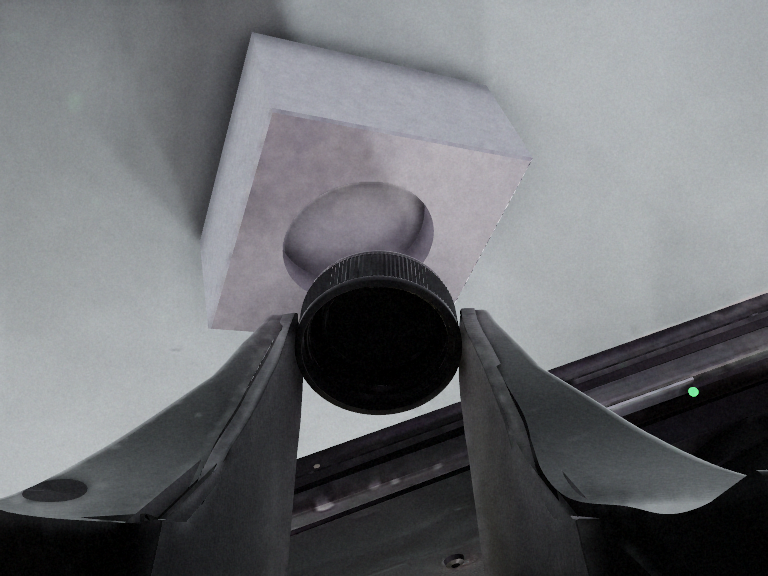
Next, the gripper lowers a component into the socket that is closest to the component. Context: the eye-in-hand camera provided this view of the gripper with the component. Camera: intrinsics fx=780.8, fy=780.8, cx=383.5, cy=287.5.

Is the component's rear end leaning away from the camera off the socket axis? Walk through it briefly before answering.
Leading end at (378, 313)
10 mm back along its center line: (378, 343)
If it were straight, that would be at (390, 351)
The difference has a component of 9.1 px towards the camera
At about 3.53 px/mm, that's 9.1 / 3.53 = 2.6 mm
Its rear end leans asin(2.6 / 10) = 15° that way, so its leading end points away from the camera
Final answer: No
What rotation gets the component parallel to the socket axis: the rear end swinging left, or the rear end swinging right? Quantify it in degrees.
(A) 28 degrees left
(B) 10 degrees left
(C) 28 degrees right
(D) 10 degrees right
D
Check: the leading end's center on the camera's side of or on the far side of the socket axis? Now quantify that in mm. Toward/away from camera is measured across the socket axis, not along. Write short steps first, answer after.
Leading end at (378, 313), socket at (359, 245)
Gap along the axis ≈ 18.7 mm
Pushed straight in, it lands at (358, 251)
Its miss has a component of 5.4 px away from the camera
Scale that way ≈ 3.54 px/mm
Offset = 5.4 / 3.54 = 1.5 mm
Final answer: Far side, 1.5 mm
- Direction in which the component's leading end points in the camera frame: [-0.01, -0.52, 0.85]
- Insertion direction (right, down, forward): [-0.23, -0.68, 0.70]
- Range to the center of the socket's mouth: 16.4 cm
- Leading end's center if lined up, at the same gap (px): (379, 307)
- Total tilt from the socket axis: 18 degrees
